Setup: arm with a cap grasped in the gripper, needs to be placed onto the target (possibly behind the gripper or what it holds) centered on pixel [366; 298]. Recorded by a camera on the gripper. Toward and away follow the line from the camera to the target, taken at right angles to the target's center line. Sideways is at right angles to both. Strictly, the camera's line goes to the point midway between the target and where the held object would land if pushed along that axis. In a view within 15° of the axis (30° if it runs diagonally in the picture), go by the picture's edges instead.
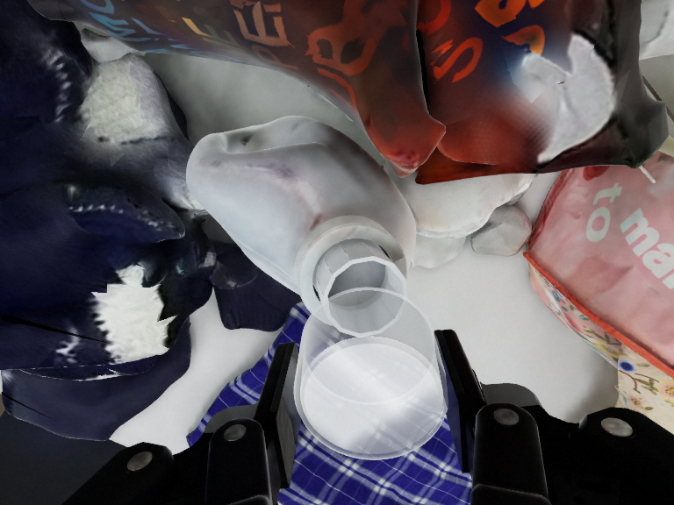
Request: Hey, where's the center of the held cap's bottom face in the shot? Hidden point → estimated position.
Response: (368, 349)
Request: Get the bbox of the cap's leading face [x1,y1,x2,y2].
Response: [300, 286, 436, 404]
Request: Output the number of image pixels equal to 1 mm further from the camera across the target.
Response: 2.0
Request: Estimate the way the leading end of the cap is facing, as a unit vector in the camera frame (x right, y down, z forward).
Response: [0.05, -0.33, 0.94]
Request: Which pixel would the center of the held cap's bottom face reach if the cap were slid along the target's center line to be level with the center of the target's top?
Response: (341, 294)
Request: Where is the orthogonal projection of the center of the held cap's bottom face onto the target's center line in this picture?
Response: (400, 352)
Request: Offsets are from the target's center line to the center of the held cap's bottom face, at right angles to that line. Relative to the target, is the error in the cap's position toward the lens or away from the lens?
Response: Toward the lens
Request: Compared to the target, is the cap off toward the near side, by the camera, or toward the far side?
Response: Toward the near side, 8 mm.
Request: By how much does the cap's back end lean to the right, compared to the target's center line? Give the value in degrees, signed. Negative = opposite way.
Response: -13
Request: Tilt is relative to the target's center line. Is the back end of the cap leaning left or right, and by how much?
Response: Left, 13°
